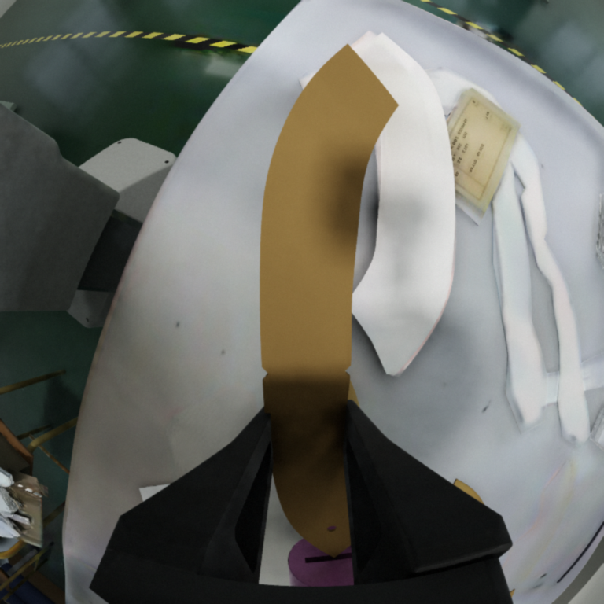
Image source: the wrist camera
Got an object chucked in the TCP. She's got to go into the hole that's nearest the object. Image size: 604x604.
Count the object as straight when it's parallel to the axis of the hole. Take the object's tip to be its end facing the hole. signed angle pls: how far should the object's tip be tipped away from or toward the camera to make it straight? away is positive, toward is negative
-11°
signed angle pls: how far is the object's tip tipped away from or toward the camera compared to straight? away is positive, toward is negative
+11°
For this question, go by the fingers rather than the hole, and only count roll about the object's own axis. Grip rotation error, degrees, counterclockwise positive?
+7°
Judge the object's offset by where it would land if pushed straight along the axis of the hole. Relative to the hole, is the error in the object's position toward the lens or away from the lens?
Toward the lens
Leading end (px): (333, 557)
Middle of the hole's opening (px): (334, 557)
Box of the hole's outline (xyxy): [304, 550, 364, 563]
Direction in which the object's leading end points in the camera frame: [0.00, 0.98, 0.18]
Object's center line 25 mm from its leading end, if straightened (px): (335, 526)
